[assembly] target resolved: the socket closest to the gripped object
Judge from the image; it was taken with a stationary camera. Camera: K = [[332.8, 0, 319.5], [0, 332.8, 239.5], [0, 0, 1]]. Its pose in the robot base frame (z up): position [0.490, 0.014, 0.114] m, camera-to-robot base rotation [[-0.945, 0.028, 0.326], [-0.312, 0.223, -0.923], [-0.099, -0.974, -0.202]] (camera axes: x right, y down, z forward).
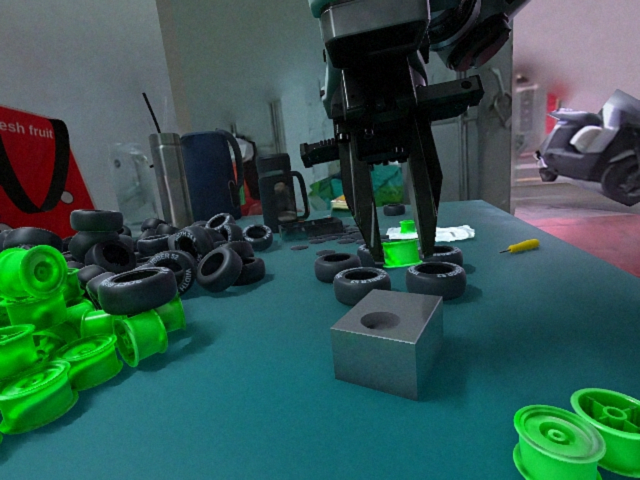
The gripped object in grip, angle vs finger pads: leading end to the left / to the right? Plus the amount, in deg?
0 deg
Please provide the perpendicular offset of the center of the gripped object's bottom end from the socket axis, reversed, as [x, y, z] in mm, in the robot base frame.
[13.1, 2.6, 0.0]
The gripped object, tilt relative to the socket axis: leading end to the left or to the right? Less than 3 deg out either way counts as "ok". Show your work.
Leading end at (402, 264)
10 mm back along its center line: (399, 245)
If it were straight, that would be at (401, 245)
The difference has a component of 1.5 px to the left
At about 1.98 px/mm, that's 1.5 / 1.98 = 0.8 mm
Its upper end leans asin(0.8 / 10) = 5° that way, so its leading end points to the right
Final answer: right
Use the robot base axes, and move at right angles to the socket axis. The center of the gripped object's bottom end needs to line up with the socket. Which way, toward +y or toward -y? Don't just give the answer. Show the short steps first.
Move to the right ≈ -13.3 mm, along [-0.99, -0.13, 0.00]
Move away from the viewer ≈ -0.9 mm, along [0.13, -0.99, 0.00]
y: -13.3 × -0.13 + -0.9 × -0.99 = 2.6 mm
Final answer: +y
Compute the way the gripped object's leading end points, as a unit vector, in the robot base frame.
[-0.10, 0.17, -0.98]
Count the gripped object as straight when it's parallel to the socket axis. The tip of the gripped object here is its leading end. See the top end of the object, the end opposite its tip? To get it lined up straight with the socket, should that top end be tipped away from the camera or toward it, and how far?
Toward the camera, 11 degrees.
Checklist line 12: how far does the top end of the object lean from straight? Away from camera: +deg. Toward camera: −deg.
11°
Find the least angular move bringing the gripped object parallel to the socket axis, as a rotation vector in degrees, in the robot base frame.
[-10, -6, 0]
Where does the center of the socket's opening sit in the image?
(380, 320)
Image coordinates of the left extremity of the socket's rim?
(360, 320)
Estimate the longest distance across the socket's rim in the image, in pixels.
40 px
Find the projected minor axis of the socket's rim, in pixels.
18 px
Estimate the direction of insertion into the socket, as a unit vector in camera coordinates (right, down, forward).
[0.10, 0.97, 0.20]
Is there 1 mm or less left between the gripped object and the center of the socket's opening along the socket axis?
no
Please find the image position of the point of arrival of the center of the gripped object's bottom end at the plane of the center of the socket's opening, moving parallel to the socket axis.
(405, 319)
